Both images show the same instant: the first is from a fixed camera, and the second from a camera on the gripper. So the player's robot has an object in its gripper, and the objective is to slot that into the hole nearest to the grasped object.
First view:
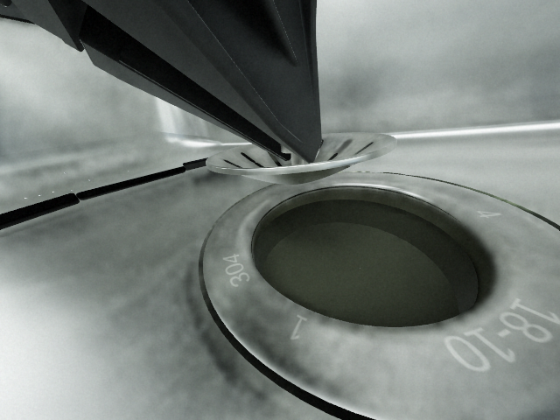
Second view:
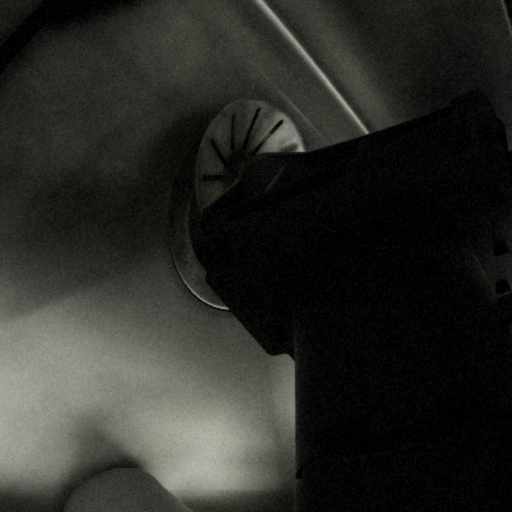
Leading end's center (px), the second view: (241, 175)
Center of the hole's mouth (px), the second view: (252, 216)
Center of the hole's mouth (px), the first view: (346, 212)
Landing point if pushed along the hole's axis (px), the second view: (230, 175)
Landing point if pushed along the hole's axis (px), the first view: (299, 193)

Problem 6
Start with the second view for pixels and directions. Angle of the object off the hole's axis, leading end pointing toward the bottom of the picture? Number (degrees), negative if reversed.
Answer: 0
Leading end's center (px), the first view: (297, 177)
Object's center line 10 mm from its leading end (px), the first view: (296, 158)
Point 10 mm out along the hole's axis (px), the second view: (264, 218)

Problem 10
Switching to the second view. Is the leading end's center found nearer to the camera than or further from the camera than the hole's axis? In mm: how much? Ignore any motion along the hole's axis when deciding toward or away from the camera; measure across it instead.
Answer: 21.0 mm nearer

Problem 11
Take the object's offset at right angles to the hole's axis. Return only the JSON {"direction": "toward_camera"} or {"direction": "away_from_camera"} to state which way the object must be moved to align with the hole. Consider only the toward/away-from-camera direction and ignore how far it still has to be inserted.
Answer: {"direction": "away_from_camera"}
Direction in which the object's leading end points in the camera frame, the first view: [0.12, 0.88, 0.46]
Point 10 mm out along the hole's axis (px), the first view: (347, 189)
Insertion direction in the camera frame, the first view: [0.13, 0.88, 0.46]

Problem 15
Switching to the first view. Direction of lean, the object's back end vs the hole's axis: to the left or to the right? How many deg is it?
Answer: 1° right
